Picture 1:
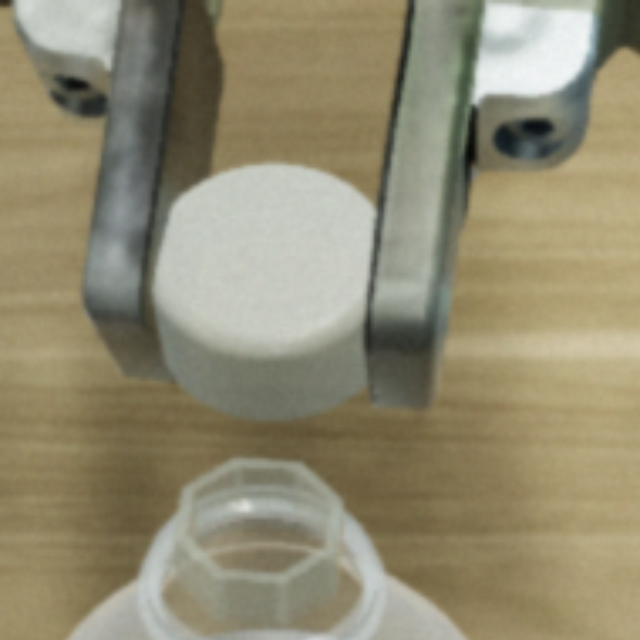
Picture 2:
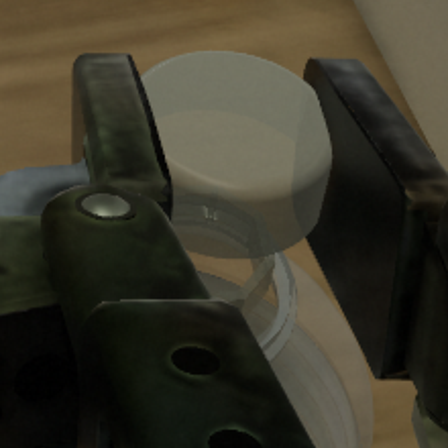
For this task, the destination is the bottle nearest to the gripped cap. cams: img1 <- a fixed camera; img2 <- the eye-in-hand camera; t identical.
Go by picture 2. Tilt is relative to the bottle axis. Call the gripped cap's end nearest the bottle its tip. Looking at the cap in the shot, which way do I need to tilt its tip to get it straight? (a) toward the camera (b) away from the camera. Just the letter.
b
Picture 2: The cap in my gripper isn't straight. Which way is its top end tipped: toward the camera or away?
Away from the camera.
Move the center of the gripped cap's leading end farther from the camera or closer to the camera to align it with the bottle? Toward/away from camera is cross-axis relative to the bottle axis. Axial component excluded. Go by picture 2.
Farther
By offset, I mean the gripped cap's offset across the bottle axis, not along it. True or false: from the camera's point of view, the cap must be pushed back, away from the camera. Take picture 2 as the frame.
True
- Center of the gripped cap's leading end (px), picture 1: (276, 324)
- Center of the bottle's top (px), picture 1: (259, 518)
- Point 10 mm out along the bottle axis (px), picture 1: (257, 456)
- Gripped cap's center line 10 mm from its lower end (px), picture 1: (269, 259)
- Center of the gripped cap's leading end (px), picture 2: (219, 180)
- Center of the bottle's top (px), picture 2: (202, 241)
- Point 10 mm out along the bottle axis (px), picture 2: (210, 200)
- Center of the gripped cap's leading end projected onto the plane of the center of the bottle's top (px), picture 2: (199, 281)
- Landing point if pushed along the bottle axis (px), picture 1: (279, 480)
